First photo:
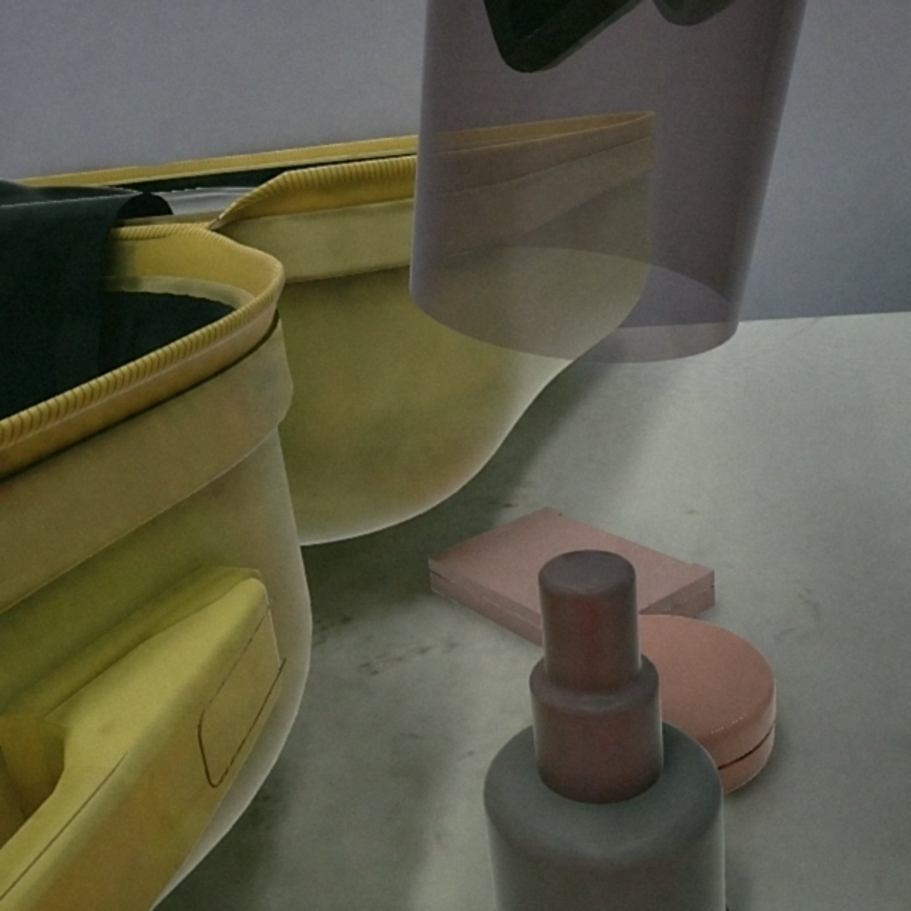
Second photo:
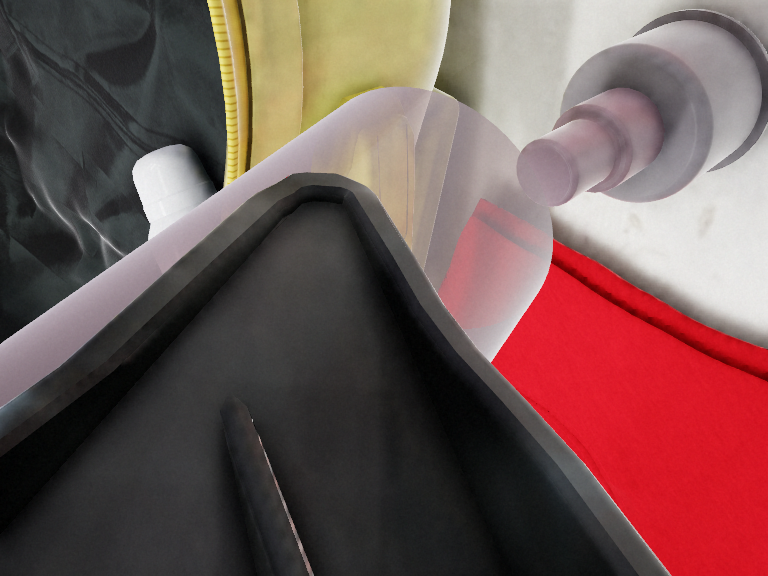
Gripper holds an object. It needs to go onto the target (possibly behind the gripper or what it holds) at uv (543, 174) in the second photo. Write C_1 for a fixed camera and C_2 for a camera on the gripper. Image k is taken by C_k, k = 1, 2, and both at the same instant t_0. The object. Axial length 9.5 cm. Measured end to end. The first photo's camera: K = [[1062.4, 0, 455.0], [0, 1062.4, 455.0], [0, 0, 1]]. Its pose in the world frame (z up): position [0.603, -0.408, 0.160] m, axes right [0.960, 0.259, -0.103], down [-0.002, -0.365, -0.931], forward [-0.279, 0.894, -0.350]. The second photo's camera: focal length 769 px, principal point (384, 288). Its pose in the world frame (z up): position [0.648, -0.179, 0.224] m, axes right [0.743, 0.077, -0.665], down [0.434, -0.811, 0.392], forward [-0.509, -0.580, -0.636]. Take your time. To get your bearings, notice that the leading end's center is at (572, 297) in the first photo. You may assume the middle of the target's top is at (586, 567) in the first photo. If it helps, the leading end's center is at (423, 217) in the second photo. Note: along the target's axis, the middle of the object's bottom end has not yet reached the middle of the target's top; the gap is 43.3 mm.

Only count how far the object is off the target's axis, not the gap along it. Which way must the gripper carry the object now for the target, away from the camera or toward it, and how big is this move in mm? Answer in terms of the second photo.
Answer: Away from the camera, 3.7 mm.

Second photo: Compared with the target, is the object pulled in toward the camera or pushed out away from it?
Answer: Pulled in

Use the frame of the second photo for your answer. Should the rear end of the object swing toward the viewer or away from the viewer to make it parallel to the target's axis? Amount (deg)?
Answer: 5 degrees away

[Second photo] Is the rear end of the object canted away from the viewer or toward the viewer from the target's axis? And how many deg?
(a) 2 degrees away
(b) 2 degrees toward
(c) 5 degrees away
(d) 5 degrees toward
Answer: d

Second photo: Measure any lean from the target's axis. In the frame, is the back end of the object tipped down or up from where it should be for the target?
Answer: down

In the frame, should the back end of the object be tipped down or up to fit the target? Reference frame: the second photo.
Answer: up

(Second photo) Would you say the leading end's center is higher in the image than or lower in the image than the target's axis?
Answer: higher

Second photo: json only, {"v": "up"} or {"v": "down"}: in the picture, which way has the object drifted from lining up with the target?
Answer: {"v": "up"}
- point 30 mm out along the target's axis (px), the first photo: (574, 391)
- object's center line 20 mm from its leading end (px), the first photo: (590, 165)
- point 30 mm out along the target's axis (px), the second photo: (463, 219)
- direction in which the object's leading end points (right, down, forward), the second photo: [0.50, -0.54, 0.68]
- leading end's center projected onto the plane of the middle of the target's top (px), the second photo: (547, 152)
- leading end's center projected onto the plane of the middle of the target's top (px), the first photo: (589, 552)

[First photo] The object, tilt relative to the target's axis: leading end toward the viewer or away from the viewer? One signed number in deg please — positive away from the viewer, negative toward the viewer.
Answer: 7

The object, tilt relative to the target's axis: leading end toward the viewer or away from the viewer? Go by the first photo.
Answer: away

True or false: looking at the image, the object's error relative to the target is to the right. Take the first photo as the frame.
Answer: True

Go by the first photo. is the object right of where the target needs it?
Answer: yes
